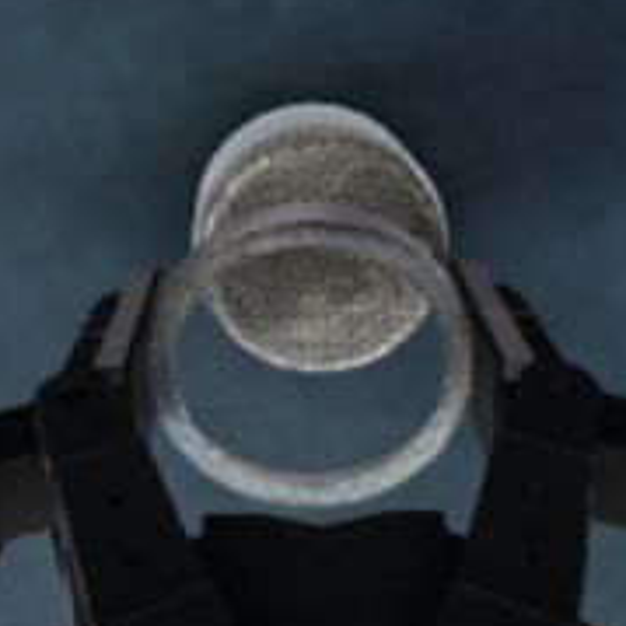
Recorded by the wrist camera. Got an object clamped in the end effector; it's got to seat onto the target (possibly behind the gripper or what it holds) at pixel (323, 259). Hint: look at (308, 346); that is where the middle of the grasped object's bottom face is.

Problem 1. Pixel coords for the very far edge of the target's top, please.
(349, 372)

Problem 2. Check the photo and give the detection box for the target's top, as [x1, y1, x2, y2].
[198, 138, 447, 373]

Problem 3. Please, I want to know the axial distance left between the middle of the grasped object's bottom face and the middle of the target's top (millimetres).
17.6 mm

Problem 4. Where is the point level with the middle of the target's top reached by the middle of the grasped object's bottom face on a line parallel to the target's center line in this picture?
(300, 304)

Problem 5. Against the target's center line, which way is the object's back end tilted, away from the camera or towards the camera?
Away

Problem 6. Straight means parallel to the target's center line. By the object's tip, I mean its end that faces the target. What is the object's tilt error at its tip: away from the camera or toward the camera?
The tip is off by 3° toward the camera.

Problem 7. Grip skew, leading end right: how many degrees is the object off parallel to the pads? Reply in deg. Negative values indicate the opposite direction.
0

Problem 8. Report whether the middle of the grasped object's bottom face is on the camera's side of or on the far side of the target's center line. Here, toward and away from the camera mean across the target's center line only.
Far side

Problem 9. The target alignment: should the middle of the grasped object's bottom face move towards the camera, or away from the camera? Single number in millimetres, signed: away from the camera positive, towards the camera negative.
-9.0

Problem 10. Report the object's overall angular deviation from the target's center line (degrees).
5°
